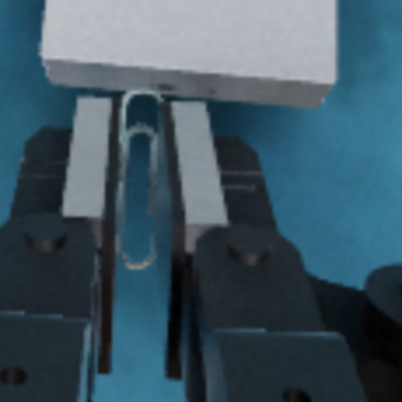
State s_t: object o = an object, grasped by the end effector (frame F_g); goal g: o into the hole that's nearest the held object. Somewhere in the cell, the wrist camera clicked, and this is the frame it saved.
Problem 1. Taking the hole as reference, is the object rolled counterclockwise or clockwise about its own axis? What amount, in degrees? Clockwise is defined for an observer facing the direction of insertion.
Can't tell exactly from this view: somewhere between 28 degrees clockwise and 8 degrees counterclockwise. A closer look or another angle would help.
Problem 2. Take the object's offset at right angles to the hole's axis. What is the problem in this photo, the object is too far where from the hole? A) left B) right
A
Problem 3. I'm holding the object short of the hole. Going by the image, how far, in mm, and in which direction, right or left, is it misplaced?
6.3 mm, left
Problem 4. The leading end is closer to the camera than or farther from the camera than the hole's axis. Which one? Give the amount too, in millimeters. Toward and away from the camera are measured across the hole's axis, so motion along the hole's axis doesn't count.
Can't tell exactly from this view: somewhere between 10.0 mm closer and 1.0 mm farther. I'd look again from closer, or from another side.
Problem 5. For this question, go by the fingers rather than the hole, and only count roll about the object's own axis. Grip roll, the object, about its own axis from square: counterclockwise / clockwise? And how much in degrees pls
Unclear from this view: somewhere between 10 degrees clockwise and 26 degrees counterclockwise. I'd look again from closer, or from another side.
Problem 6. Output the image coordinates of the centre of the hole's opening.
[183, 89]
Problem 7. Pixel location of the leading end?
[144, 87]
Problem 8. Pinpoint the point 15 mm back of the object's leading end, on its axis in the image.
[138, 182]
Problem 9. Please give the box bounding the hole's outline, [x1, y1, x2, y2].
[153, 84, 213, 93]
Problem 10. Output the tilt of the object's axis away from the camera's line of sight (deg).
80
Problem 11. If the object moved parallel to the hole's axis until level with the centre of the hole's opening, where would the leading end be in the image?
[145, 78]
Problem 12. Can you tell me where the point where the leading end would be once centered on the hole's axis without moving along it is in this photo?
[183, 97]
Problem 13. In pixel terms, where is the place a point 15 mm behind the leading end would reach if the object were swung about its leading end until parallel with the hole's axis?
[137, 181]
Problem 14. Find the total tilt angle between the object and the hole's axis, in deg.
3
